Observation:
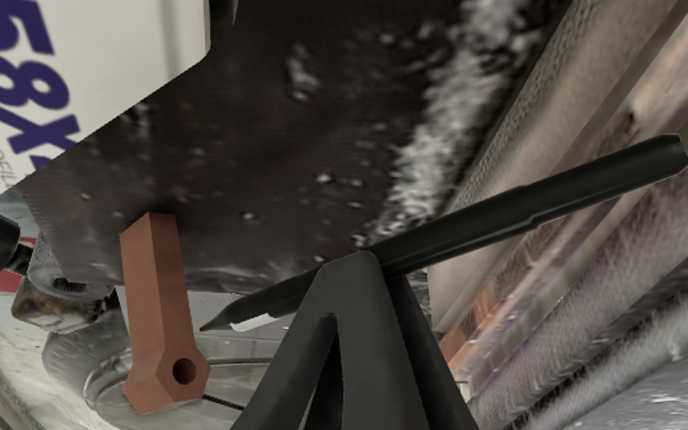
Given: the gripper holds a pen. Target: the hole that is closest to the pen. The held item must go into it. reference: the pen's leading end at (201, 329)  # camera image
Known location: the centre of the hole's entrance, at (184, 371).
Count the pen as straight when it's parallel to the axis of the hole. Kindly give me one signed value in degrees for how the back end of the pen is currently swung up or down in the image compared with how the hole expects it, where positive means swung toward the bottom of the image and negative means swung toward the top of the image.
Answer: +4°

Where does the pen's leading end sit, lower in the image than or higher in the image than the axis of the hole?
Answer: higher

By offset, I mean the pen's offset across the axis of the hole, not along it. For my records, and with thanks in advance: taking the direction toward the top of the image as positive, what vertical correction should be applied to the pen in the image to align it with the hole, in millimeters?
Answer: -9.1 mm

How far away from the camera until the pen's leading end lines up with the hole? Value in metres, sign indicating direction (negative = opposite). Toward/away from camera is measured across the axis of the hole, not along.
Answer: -0.0030
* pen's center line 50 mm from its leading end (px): (321, 284)
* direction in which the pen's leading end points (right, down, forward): [-0.75, 0.33, 0.57]
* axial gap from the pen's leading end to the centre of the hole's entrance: 0.0117 m
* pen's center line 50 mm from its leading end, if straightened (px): (315, 271)
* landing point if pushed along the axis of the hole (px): (180, 340)
